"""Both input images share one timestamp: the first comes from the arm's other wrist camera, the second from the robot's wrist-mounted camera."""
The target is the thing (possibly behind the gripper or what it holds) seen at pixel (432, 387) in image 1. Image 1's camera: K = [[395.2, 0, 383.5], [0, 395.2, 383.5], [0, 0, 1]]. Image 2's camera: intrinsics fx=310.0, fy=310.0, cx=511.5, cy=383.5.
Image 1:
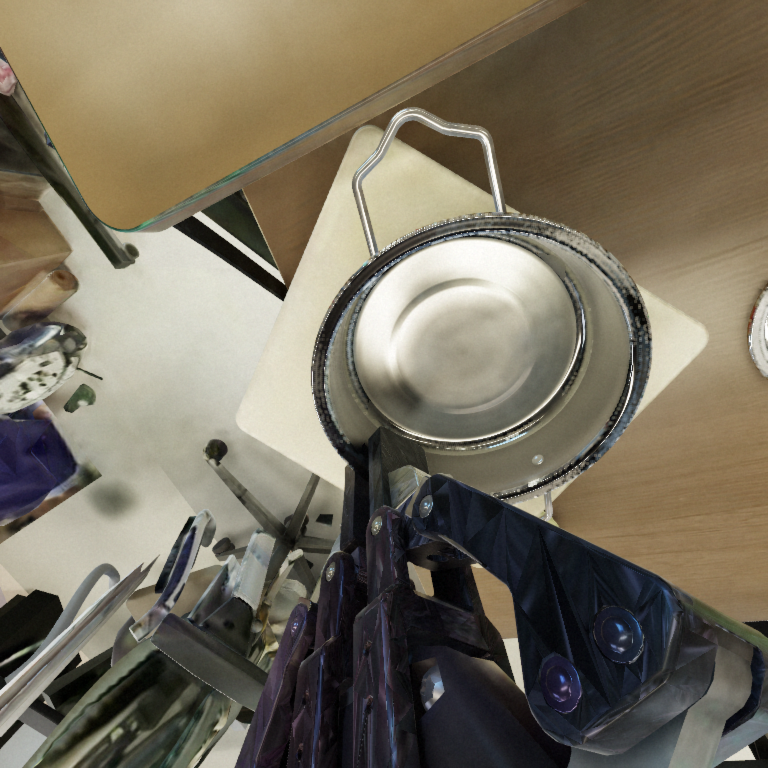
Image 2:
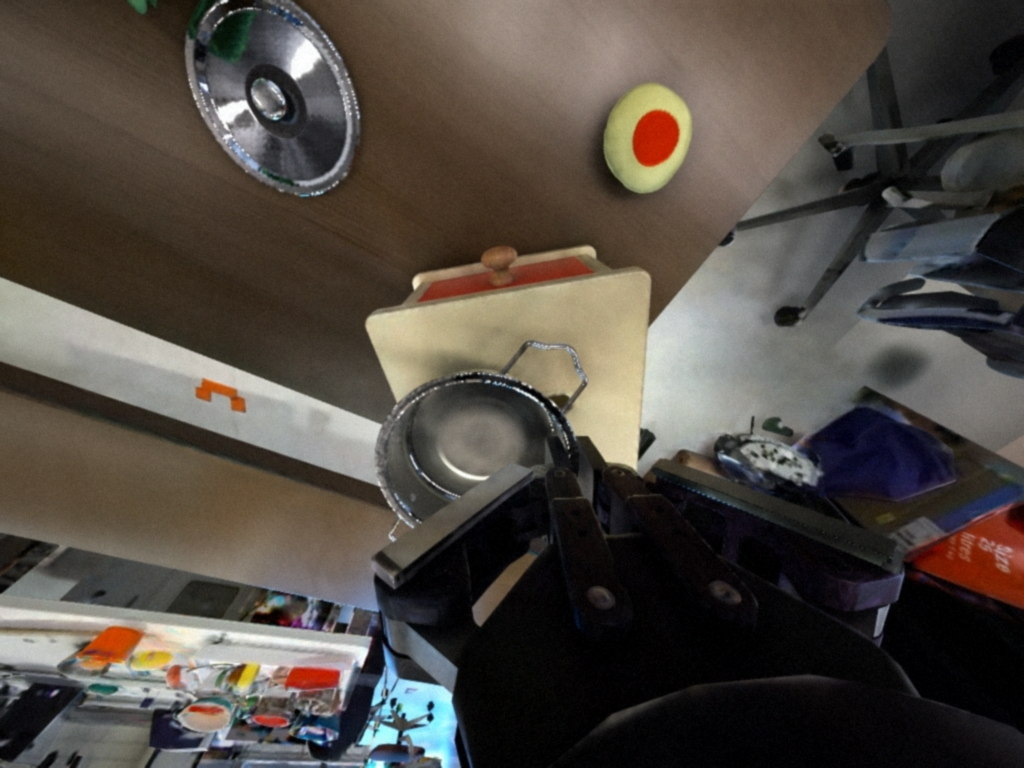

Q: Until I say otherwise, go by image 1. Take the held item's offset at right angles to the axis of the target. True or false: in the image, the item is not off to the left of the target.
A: True
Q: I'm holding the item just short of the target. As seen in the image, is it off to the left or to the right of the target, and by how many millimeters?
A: To the right, 8.8 mm
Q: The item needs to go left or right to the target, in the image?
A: Left
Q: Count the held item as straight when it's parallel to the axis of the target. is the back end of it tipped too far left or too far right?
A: right
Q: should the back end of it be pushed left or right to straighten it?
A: left
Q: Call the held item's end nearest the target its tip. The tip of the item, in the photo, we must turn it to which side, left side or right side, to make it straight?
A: right
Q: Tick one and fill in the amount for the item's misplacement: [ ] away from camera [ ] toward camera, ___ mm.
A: Toward camera, 23.8 mm
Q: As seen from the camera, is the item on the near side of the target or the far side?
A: near
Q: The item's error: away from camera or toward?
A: Toward the camera.
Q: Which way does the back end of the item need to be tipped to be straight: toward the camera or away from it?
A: The back end needs to be tipped toward the camera.
